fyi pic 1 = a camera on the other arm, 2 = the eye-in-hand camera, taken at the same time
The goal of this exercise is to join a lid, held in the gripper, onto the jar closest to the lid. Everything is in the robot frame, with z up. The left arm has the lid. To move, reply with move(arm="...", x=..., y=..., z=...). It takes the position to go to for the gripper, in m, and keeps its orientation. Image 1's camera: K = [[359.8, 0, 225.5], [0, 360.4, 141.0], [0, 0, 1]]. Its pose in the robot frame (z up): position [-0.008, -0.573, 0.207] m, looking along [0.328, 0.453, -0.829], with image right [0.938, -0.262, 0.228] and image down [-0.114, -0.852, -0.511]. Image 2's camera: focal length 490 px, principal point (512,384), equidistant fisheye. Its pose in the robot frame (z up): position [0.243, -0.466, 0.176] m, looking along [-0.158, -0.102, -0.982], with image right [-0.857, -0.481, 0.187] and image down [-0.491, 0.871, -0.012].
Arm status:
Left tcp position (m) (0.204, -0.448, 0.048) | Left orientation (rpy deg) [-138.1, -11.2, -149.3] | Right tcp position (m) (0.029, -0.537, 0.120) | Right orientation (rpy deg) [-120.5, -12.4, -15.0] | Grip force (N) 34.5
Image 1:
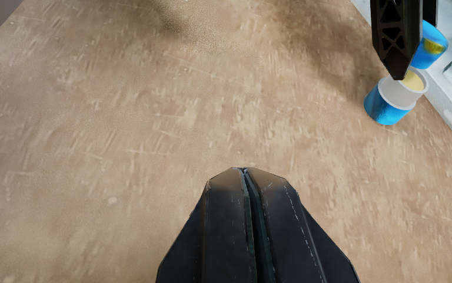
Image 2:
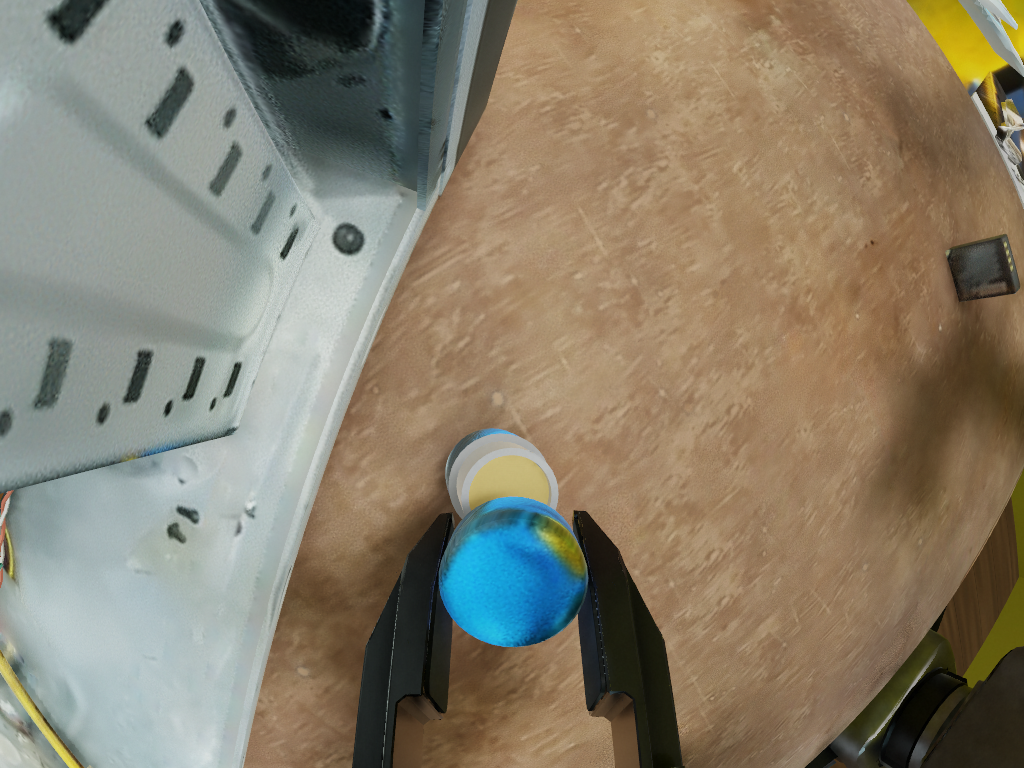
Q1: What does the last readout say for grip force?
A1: 34.5 N

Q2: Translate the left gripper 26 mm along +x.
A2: move(arm="left", x=0.230, y=-0.448, z=0.048)

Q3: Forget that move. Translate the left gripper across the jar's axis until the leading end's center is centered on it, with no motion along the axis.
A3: move(arm="left", x=0.209, y=-0.461, z=0.048)
